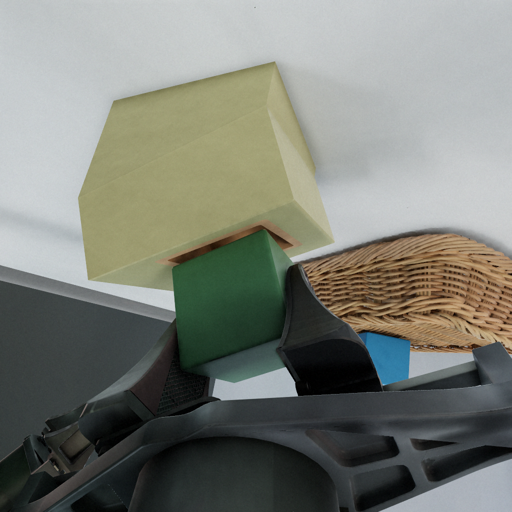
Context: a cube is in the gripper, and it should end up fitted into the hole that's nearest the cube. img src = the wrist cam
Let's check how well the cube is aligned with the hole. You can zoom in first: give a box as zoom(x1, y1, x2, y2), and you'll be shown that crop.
zoom(90, 190, 300, 400)
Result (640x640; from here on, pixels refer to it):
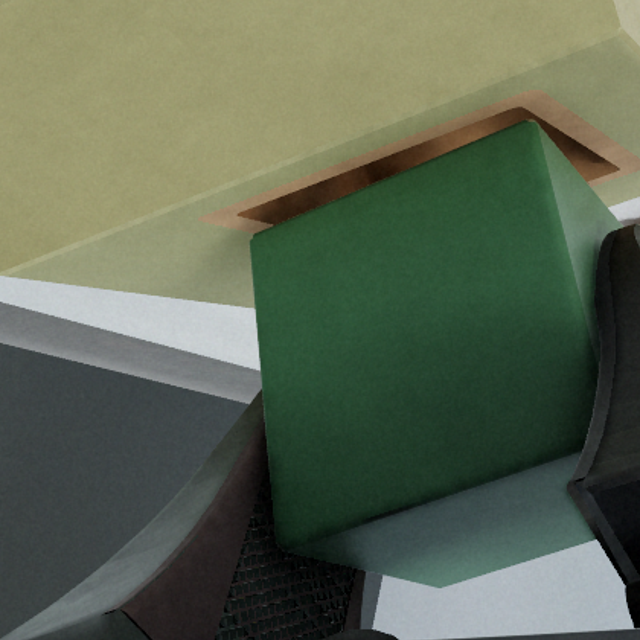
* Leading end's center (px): (454, 235)
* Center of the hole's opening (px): (442, 190)
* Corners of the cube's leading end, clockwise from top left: (244, 233), (533, 111), (634, 236), (395, 328)
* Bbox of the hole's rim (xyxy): [233, 104, 621, 252]
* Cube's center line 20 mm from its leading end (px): (477, 342)
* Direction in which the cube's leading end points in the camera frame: [-0.20, -0.84, 0.49]
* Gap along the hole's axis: 9 mm
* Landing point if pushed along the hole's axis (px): (442, 186)
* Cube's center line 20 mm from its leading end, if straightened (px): (481, 350)

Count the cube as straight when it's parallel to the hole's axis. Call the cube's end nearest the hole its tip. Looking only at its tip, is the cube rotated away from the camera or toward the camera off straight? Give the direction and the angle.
Away from the camera, 14°

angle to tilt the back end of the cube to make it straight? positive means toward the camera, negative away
-14°

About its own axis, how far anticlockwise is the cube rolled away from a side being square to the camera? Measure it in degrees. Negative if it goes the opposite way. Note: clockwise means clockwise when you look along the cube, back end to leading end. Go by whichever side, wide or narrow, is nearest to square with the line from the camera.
+20

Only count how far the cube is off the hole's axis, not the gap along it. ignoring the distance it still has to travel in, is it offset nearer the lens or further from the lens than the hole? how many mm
nearer the lens, 2 mm

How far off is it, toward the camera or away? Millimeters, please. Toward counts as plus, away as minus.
+2 mm

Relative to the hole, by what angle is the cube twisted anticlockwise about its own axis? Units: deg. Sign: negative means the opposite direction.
-3

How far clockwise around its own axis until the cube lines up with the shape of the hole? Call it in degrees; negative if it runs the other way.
-3

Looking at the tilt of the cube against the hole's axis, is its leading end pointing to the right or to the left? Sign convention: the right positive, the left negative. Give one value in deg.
+1

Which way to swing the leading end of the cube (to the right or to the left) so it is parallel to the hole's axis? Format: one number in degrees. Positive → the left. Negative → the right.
+1
